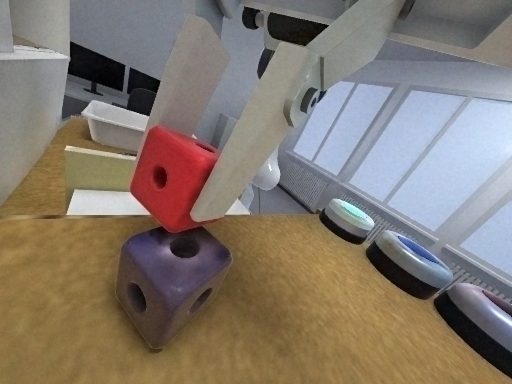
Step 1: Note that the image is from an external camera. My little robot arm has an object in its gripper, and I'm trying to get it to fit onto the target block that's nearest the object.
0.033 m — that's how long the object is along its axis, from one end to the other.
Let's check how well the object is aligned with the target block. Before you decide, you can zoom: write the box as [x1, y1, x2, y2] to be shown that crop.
[40, 140, 280, 380]
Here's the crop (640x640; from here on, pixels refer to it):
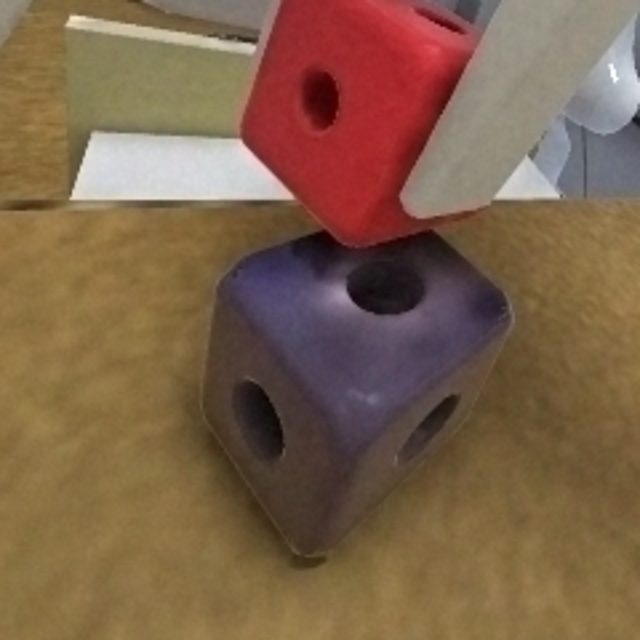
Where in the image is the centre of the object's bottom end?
(369, 183)
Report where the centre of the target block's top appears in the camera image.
(388, 283)
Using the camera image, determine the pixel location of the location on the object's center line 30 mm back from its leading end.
(432, 38)
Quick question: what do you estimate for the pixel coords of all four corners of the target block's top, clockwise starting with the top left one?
(218, 258), (404, 199), (524, 303), (360, 429)
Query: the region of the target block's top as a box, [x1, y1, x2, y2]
[218, 199, 524, 429]
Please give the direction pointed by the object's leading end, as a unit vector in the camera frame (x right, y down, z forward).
[-0.47, 0.85, 0.24]
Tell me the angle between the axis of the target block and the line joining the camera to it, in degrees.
45.4°
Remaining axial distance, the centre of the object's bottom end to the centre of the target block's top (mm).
4.7 mm
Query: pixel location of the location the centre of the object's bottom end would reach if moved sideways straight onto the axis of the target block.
(395, 261)
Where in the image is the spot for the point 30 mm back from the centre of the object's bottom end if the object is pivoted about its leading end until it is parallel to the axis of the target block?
(412, 35)
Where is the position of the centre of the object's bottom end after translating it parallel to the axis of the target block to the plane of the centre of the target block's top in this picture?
(364, 203)
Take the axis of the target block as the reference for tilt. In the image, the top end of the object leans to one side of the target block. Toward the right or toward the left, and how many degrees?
Toward the right, 5.9°
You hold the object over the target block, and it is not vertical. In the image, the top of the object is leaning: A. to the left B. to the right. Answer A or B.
B
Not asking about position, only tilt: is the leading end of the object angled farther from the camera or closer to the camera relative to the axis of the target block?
closer
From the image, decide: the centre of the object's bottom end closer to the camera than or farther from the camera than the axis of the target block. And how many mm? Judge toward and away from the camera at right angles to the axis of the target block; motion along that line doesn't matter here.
farther, 19.0 mm
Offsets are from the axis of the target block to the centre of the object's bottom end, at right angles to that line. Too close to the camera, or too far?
Too far.
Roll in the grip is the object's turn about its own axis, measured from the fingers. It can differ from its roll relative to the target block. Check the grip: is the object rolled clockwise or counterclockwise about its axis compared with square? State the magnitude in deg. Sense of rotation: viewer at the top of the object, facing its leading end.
clockwise, 2.1°
